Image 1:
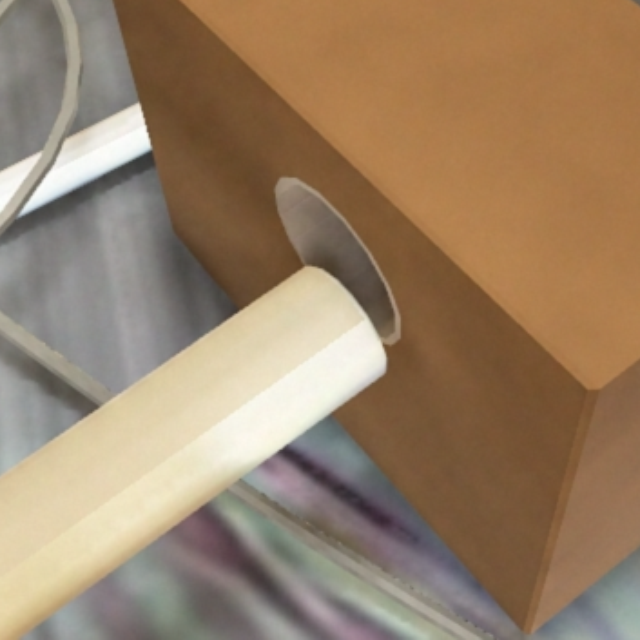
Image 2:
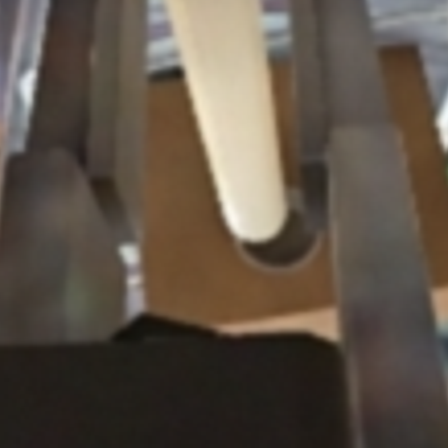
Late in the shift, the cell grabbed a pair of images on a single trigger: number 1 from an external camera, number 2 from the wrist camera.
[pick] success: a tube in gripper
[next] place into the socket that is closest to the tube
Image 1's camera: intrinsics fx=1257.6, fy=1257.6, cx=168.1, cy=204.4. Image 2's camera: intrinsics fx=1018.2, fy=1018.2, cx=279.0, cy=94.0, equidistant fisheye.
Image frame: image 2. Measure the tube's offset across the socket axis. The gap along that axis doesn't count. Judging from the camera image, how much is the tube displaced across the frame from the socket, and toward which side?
4.8 mm toward the left

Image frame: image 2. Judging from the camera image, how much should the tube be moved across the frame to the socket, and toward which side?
4.8 mm toward the right

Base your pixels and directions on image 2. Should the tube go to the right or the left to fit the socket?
It should go to the right.

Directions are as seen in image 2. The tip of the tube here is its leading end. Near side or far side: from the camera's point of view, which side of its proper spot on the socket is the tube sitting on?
Far side

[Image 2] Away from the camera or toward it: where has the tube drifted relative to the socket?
Away from it
